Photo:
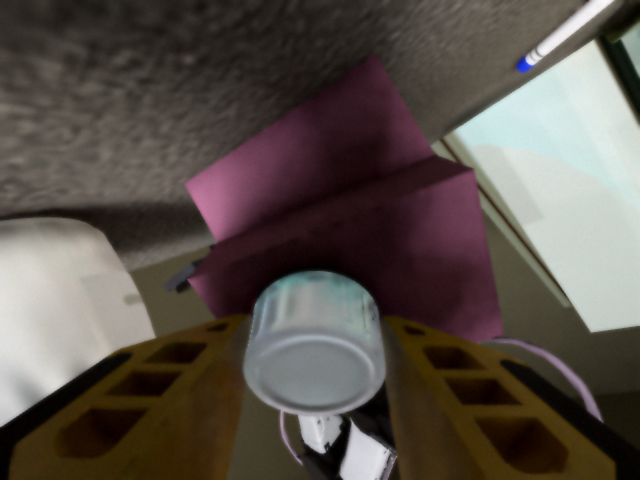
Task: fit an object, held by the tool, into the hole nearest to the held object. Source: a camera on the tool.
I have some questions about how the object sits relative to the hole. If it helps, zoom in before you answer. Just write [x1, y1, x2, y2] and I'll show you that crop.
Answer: [230, 190, 510, 470]
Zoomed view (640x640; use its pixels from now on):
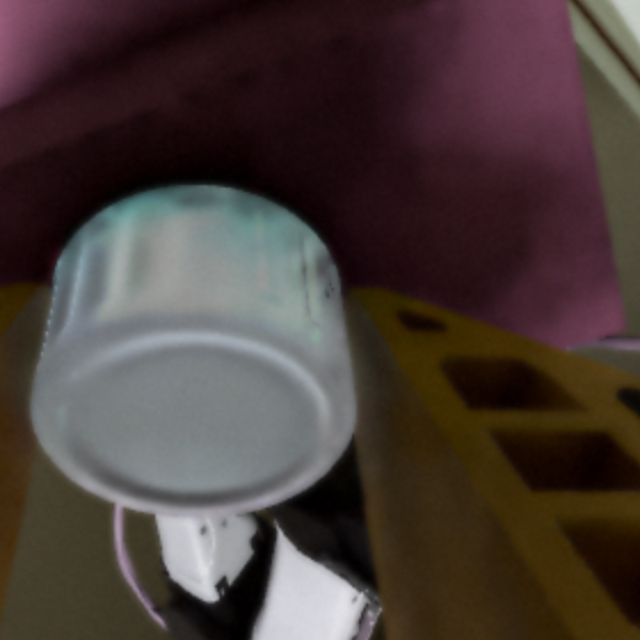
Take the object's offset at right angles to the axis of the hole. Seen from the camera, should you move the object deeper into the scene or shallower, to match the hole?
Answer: Deeper
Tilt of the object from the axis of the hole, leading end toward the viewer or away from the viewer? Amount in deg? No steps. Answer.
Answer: 4.0° toward
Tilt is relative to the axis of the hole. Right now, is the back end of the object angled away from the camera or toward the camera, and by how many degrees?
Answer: Away from the camera, 4.0 degrees
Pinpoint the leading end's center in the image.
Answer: [196, 299]
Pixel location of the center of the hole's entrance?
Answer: [192, 302]
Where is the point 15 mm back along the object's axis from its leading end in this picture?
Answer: [194, 378]
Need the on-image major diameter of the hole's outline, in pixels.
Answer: 298
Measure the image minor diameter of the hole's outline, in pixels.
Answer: 233
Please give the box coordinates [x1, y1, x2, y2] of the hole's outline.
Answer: [43, 174, 341, 408]
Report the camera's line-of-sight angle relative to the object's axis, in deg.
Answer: 45.2
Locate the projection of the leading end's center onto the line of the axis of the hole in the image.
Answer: [192, 315]
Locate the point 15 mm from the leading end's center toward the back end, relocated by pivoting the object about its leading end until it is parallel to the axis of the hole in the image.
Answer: [194, 373]
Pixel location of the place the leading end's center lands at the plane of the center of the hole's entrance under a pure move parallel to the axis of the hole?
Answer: [196, 287]
